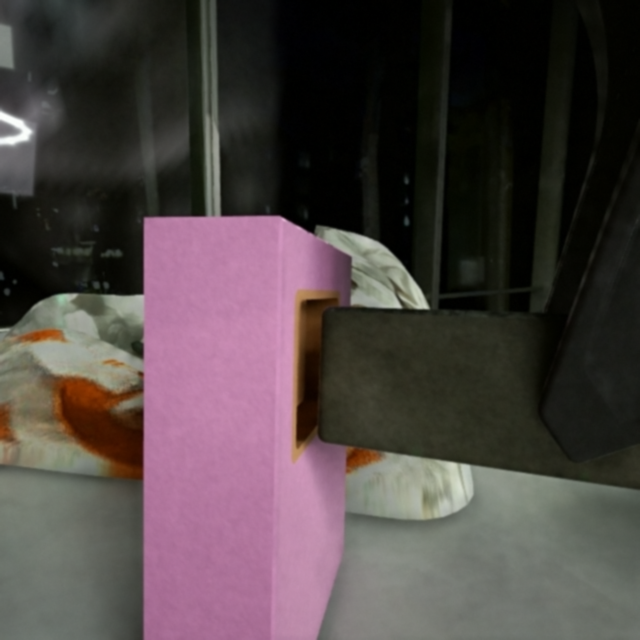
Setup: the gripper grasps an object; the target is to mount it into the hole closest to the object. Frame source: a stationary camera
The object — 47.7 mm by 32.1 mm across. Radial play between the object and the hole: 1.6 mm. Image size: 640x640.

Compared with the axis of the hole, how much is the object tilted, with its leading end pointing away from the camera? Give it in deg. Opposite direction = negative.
+9

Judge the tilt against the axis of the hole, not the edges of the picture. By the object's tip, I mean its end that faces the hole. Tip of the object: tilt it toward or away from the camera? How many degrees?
Toward, 9°

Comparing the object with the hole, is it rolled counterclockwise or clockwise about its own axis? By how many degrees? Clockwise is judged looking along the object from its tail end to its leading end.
3 degrees clockwise

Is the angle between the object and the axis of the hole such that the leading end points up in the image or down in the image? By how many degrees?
1 degree up

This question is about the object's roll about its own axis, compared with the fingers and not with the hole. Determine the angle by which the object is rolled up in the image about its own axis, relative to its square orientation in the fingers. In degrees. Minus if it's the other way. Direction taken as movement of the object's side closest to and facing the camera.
+6

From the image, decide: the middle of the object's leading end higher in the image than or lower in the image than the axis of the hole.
Lower

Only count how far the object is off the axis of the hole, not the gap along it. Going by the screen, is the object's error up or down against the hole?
The error is down on the screen.

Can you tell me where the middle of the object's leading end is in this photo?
(348, 365)

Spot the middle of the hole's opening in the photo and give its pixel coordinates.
(321, 361)

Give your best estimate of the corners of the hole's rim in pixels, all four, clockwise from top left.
(298, 299), (338, 297), (335, 401), (295, 452)

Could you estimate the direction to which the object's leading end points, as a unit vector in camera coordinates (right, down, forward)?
[-0.93, -0.04, 0.37]

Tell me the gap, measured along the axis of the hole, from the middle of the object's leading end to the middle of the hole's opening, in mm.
7.8

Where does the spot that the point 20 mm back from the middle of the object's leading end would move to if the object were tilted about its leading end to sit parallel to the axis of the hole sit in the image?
(421, 369)

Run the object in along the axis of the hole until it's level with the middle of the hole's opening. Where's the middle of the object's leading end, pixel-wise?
(320, 363)

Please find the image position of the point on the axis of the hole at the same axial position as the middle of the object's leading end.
(348, 362)

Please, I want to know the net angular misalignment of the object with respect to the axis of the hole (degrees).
9
